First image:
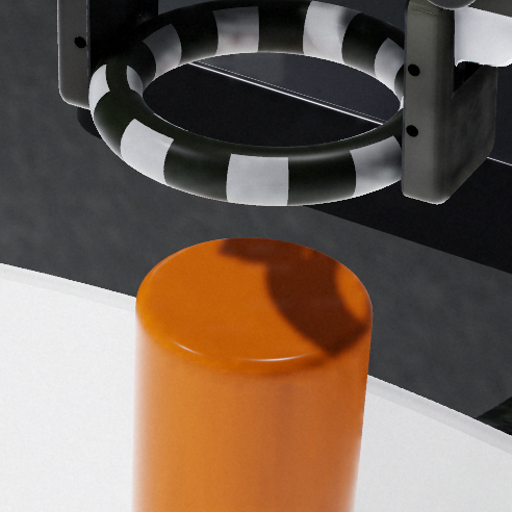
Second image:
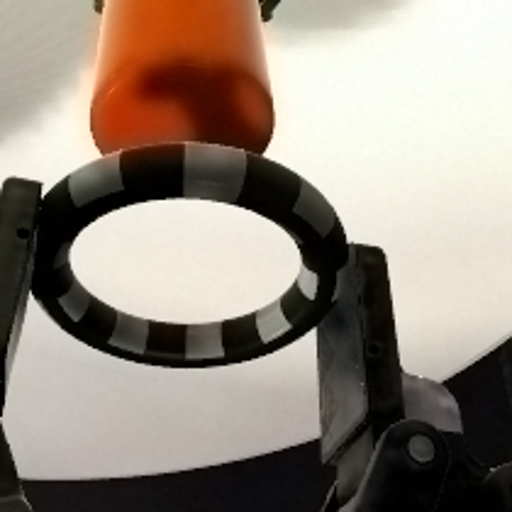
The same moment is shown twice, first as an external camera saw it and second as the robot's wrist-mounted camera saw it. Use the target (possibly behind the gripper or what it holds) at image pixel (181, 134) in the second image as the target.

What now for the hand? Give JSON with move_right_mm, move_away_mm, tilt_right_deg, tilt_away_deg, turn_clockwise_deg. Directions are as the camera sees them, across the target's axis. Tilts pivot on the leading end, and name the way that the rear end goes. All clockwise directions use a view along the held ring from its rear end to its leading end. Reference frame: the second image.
{"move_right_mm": -0.6, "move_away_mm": 1.9, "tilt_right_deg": 1, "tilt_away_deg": 1, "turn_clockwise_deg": 0}
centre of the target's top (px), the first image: [254, 293]
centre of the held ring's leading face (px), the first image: [270, 123]
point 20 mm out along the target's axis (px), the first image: [260, 193]
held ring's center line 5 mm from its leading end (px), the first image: [271, 96]
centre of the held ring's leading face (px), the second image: [185, 248]
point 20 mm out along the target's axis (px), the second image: [182, 204]
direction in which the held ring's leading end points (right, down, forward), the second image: [0.04, -0.64, 0.76]
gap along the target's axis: 33 mm
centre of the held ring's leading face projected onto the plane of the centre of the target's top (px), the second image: [184, 127]
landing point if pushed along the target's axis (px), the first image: [261, 288]
